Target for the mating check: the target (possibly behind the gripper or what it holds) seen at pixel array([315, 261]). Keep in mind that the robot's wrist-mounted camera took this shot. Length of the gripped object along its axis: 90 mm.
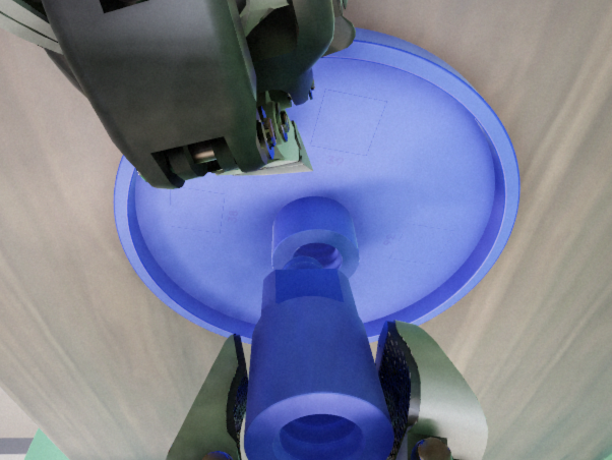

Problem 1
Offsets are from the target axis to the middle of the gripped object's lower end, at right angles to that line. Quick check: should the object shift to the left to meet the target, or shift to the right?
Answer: It should shift to the right.

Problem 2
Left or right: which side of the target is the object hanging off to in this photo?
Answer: left

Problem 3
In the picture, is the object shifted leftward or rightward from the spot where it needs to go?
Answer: It's shifted leftward.

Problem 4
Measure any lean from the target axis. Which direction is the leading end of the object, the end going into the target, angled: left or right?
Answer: left

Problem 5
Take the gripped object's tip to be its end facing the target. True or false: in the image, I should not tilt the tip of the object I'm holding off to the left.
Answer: True

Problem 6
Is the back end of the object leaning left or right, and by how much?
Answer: Right, 2.0°

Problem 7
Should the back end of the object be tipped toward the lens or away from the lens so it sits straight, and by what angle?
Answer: Away from the lens, 13.7°

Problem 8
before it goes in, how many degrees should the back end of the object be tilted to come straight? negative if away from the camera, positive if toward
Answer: -13.7°
